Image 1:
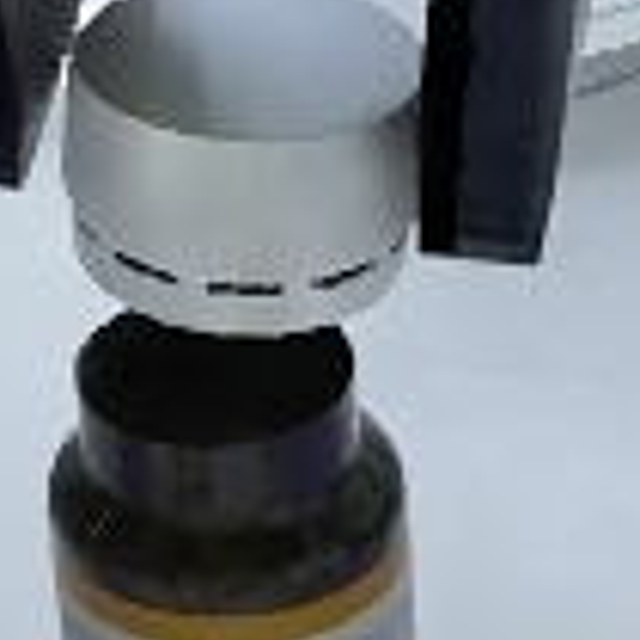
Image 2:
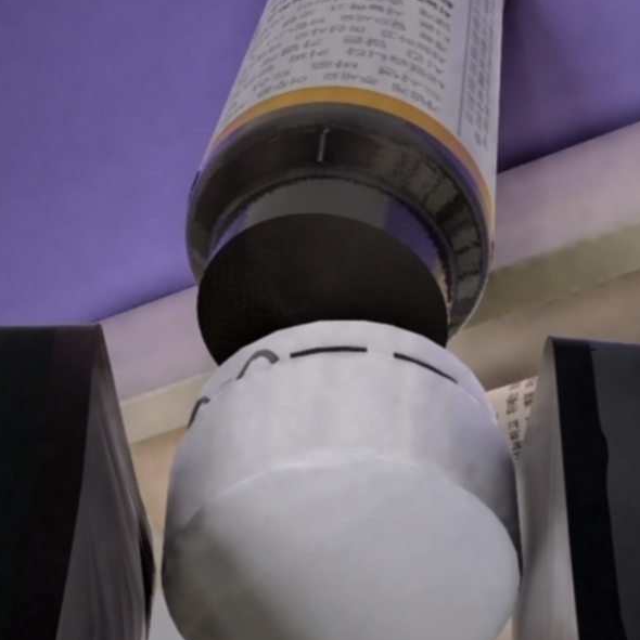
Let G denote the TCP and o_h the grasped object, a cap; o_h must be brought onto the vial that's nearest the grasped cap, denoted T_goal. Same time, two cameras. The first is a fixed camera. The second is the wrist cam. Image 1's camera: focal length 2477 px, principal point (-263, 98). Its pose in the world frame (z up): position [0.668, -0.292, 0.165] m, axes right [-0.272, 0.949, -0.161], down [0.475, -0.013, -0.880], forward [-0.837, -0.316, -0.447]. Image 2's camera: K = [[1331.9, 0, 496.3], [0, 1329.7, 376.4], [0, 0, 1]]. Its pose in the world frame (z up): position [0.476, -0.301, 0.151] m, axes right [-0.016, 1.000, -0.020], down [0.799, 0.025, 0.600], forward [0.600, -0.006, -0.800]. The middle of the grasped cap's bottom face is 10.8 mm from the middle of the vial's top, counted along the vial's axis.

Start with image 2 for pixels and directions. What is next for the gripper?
Swing the cap's rear end 6° left, pivoting on its leading end. Move the cap 3 mm left and 2 mm closer to the camera. Then push it straight on.
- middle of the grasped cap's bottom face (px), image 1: (237, 241)
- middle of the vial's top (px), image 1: (212, 363)
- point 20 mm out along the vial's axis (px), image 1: (188, 93)
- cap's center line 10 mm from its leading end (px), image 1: (244, 101)
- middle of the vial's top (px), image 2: (322, 322)
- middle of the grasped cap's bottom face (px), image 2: (344, 444)
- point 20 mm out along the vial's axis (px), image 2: (281, 510)
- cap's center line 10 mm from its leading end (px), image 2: (344, 550)
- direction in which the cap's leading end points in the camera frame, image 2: [-0.09, -0.61, 0.79]
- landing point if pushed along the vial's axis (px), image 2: (360, 350)
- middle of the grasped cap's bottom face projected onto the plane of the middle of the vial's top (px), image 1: (249, 385)
